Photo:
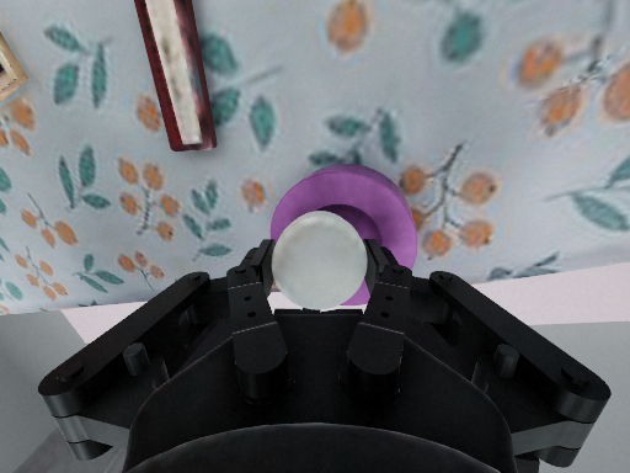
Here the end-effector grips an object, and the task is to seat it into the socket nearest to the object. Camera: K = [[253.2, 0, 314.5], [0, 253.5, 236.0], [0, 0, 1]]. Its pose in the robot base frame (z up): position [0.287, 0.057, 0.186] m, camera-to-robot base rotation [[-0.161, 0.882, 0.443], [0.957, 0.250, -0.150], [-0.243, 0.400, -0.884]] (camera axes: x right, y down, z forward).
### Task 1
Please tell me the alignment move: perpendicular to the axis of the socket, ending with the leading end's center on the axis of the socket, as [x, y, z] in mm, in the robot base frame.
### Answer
[-2.1, 12.1, 0.0]

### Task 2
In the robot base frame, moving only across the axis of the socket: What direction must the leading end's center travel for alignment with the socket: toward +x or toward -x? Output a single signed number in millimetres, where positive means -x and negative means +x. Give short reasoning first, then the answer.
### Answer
Move to the right ≈ 11.5 mm, along [0.18, 0.98, 0.00]
Move away from the viewer ≈ -4.2 mm, along [0.98, -0.18, 0.00]
x: 11.5 × 0.18 + -4.2 × 0.98 = -2.0 mm
So: 2.0

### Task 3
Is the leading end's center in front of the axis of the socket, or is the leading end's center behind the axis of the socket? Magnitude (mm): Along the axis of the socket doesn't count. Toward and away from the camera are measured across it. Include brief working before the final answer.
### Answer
Leading end at (318, 249), socket at (338, 246)
Gap along the axis ≈ 6.9 mm
Pushed straight in, it lands at (321, 244)
Its miss has a component of 5.4 px away from the viewer
Scale that way ≈ 1.28 px/mm
Offset = 5.4 / 1.28 = 4.2 mm
So: 4.2 mm behind

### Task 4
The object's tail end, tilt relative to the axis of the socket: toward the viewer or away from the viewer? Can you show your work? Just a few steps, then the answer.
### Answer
If it were straight, the object would be seen about 30° from end-on
It's seen about 19° from end-on
Its tail end leans 30 - 19 = 11° toward the viewer, so its leading end points away from the viewer
So: toward

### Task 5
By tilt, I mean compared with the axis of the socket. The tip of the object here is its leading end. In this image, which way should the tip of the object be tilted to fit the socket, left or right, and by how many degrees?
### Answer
Right, 9 degrees

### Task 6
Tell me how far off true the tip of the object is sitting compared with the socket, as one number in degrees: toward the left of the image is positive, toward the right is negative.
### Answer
9°

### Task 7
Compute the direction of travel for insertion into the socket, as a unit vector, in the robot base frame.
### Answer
[0.00, 0.00, -1.00]
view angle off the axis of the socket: 28°
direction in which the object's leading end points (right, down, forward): [0.03, -0.28, 0.96]
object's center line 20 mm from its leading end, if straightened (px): (311, 263)
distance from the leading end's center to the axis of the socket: 12.3 mm
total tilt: 15°
